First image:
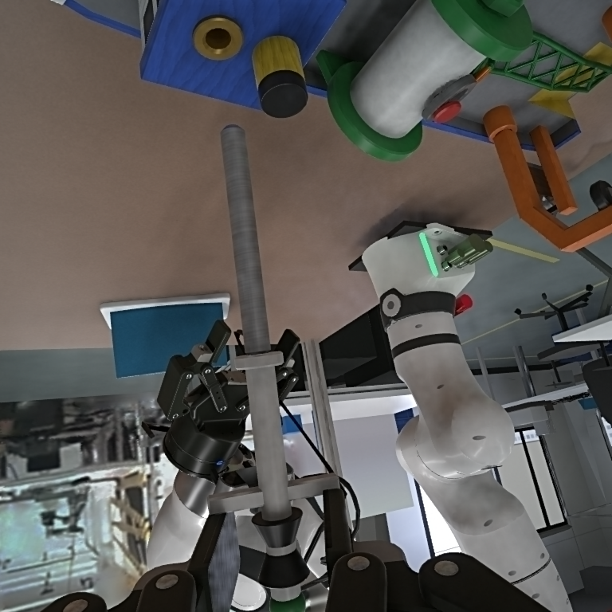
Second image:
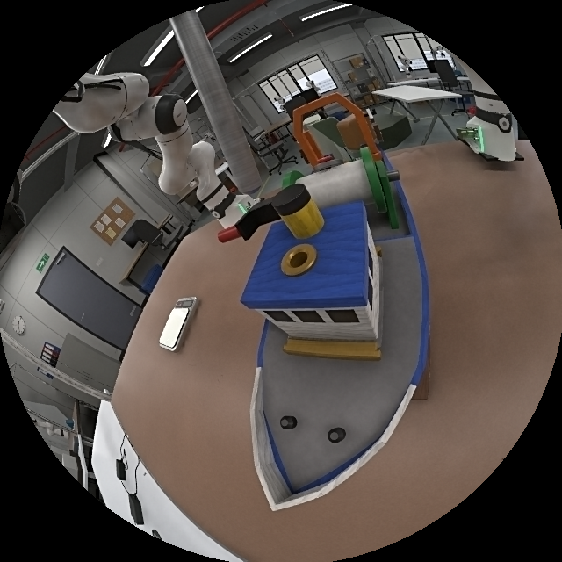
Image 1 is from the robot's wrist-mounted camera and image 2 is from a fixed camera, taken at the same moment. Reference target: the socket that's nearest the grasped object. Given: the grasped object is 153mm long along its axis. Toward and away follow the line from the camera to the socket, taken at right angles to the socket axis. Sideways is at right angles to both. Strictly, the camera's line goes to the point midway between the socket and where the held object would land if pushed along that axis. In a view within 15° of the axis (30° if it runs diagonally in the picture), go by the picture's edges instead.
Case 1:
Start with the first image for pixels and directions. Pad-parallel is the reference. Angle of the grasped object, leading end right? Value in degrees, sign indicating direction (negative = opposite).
-1
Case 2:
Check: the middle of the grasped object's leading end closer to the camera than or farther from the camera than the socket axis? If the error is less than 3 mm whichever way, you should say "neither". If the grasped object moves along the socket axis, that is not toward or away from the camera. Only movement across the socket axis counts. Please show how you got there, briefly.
The first image: leading end at (232, 127), socket at (218, 41)
The second image: leading end at (252, 191), socket at (297, 258)
Let g be the gap along the axis, d the offset away from the first image's camera, and s the offset to the right in the first image
s ≈ 0.3 mm
In the first image it looks 24.3 mm out along the axis: 0.68 g + 0.73 d = 24.3
In the second image it looks 1.6 mm across the axis (right is positive): 0.98 d + 0.18 s = 1.6
Solving: g = 34.0 mm, d = 1.6 mm
Final answer: neither
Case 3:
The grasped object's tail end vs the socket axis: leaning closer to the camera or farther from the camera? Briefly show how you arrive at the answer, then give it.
If it were straight, the grasped object would be seen about 51° from end-on
It's seen about 67° from end-on
Its tail end leans 67 - 51 = 16° farther from the camera, so its leading end points closer to the camera
Final answer: Farther
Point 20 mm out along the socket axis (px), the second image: (271, 223)
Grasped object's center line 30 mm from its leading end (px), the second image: (219, 107)
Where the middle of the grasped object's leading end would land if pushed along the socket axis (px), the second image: (300, 255)
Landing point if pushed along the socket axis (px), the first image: (220, 44)
